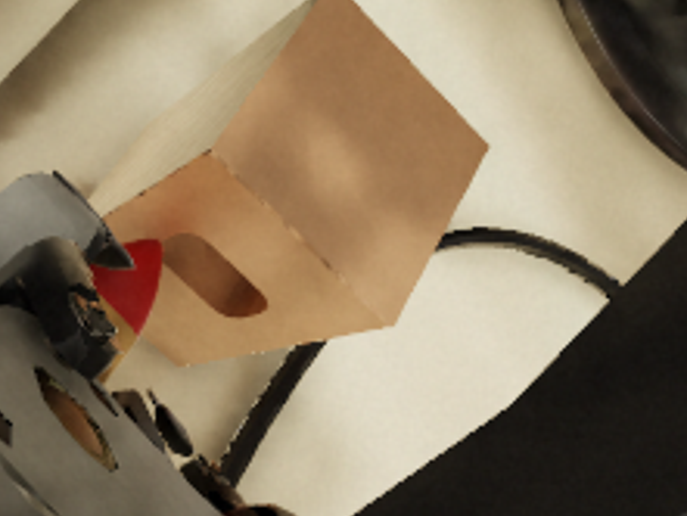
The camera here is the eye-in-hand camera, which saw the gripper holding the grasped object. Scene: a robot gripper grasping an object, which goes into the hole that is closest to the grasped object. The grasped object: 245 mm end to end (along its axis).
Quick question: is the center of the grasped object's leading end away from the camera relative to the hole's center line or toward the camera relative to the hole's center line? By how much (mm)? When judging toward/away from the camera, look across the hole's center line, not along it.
Toward, 1.7 mm

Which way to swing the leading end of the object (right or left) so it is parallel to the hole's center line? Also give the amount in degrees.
Left, 5 deg

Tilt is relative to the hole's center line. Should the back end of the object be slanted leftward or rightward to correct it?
It should be slanted rightward.

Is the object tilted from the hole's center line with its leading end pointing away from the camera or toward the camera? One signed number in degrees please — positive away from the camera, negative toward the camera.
1

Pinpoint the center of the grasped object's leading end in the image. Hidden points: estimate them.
(156, 242)

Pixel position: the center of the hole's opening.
(210, 277)

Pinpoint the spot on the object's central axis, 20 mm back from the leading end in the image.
(109, 296)

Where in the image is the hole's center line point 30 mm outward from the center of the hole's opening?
(149, 369)

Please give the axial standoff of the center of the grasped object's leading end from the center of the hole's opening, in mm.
0.9 mm

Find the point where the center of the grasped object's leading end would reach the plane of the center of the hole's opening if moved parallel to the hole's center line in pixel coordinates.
(158, 239)
